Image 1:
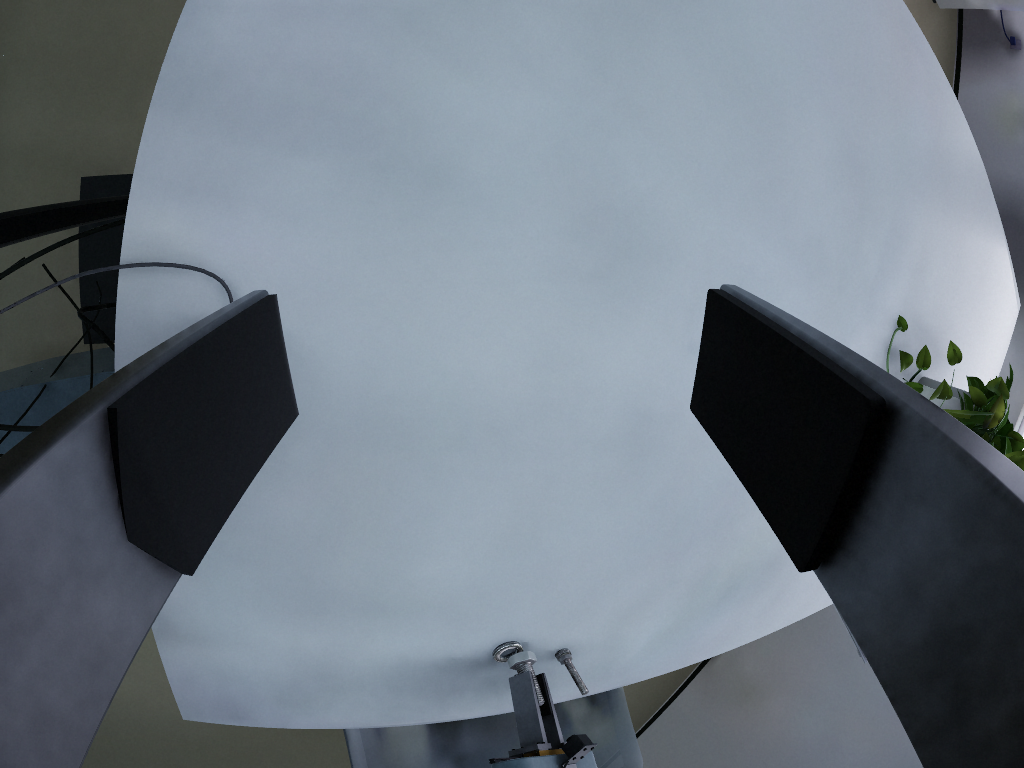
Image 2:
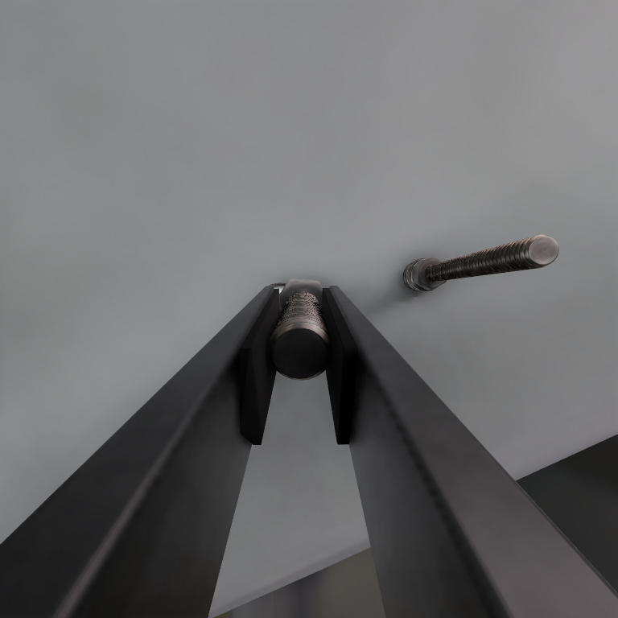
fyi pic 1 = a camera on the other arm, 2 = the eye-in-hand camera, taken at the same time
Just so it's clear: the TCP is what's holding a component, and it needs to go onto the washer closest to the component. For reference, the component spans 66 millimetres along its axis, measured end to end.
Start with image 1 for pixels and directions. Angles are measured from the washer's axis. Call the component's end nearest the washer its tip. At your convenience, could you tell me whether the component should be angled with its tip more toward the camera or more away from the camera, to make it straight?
Away
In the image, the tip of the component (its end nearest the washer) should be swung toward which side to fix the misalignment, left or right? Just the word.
left
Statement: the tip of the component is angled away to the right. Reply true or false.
true
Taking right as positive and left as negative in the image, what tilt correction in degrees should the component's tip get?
-7.2°
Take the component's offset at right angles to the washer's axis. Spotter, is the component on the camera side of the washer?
No
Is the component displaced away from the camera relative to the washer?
Yes
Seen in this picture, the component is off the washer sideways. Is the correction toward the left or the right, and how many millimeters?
Toward the left, 11.5 mm
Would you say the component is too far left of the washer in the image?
No
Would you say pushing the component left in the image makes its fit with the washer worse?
No
